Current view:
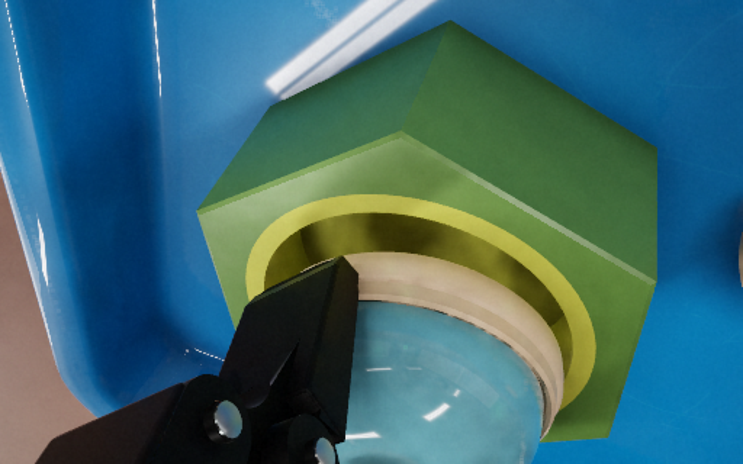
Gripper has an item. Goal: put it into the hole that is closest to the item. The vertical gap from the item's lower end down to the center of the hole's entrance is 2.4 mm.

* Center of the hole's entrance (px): (410, 331)
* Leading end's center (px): (412, 351)
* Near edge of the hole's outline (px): (443, 223)
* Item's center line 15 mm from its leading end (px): (399, 407)
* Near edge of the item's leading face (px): (442, 255)
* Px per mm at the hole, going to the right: 4.4
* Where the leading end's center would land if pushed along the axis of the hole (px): (414, 343)
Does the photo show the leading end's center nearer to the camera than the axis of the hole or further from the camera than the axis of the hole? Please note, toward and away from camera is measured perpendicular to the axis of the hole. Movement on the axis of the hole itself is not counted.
Further
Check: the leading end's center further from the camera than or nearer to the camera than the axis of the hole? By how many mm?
3.8 mm further
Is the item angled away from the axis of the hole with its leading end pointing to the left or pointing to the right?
Left
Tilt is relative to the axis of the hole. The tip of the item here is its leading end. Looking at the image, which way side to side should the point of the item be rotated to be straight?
Right
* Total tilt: 4°
